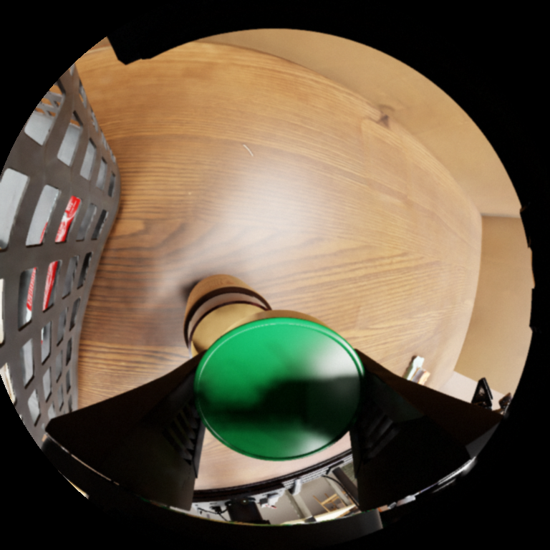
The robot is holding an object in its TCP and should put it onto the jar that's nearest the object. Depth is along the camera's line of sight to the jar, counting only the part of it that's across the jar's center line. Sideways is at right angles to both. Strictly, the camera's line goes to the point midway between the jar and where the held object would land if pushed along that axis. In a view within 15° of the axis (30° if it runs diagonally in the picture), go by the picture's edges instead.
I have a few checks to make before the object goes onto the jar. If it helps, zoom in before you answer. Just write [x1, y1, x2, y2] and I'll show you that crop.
[190, 210, 470, 490]
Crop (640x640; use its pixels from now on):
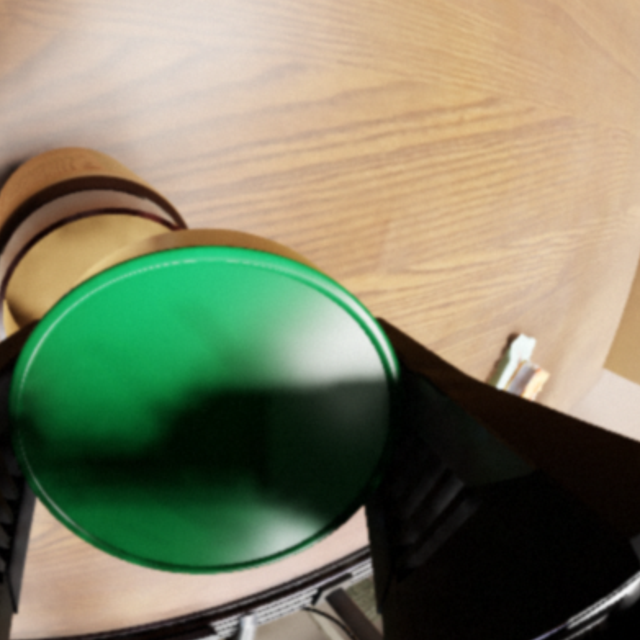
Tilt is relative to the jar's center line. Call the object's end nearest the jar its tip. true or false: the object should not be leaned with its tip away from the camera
true
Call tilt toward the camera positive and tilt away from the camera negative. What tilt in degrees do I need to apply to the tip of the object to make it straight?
+21°
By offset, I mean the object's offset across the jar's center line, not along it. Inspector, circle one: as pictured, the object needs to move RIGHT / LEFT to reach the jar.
Left
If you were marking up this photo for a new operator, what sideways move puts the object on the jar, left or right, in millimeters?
Left, 10.2 mm
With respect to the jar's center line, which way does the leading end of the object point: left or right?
Right
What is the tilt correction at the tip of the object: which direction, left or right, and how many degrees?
Left, 14°
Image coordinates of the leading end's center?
(204, 392)
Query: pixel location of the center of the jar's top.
(110, 315)
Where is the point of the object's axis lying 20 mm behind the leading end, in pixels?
(208, 444)
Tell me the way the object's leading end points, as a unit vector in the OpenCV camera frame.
[-0.01, 0.07, 1.00]
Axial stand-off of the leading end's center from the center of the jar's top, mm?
37.6 mm
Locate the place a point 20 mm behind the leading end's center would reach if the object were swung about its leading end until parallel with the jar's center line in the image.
(251, 457)
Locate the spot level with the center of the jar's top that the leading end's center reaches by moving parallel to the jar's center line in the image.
(150, 309)
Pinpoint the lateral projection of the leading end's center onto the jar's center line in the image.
(152, 404)
